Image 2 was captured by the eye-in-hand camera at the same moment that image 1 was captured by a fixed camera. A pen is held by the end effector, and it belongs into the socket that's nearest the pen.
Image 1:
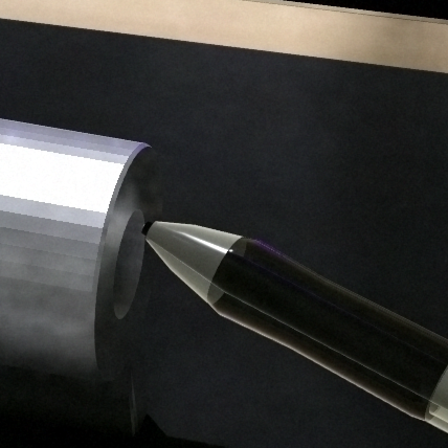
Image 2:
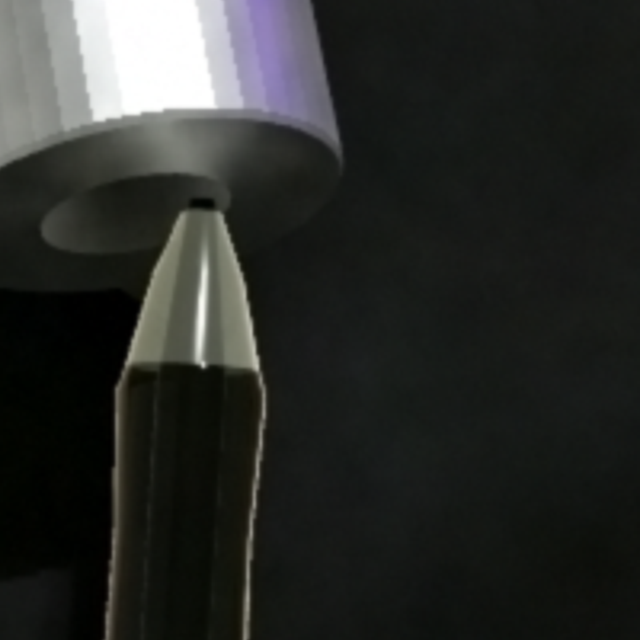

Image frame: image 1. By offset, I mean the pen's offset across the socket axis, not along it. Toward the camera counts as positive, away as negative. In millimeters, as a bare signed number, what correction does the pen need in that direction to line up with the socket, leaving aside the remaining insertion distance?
2.5
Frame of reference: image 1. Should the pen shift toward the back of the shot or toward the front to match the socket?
Toward the front
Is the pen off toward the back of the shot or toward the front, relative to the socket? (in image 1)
Toward the back
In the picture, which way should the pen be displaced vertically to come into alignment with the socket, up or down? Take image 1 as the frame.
Down
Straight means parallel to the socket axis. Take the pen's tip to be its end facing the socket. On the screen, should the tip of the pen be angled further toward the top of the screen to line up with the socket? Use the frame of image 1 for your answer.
No
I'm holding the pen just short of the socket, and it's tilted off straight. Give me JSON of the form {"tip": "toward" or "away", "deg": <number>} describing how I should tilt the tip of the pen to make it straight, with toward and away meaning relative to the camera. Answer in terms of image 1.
{"tip": "toward", "deg": 4}
